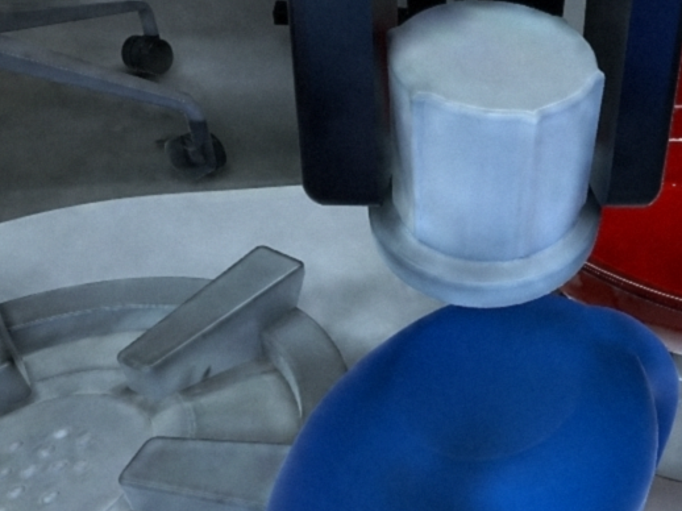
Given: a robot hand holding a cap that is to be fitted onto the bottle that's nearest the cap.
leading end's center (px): (489, 217)
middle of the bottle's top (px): (492, 371)
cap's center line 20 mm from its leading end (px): (496, 82)
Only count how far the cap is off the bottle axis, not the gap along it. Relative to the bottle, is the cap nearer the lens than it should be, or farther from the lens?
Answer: Farther
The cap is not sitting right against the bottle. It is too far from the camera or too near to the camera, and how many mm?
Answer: Too far from the camera, by 8.6 mm.
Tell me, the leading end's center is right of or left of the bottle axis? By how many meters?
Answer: left, 0.0016 m
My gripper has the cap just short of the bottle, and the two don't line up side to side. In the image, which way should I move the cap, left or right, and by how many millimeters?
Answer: Right, 1.6 mm
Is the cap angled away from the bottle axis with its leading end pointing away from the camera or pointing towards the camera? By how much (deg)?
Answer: away, 10°
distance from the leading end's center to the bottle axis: 0.0087 m
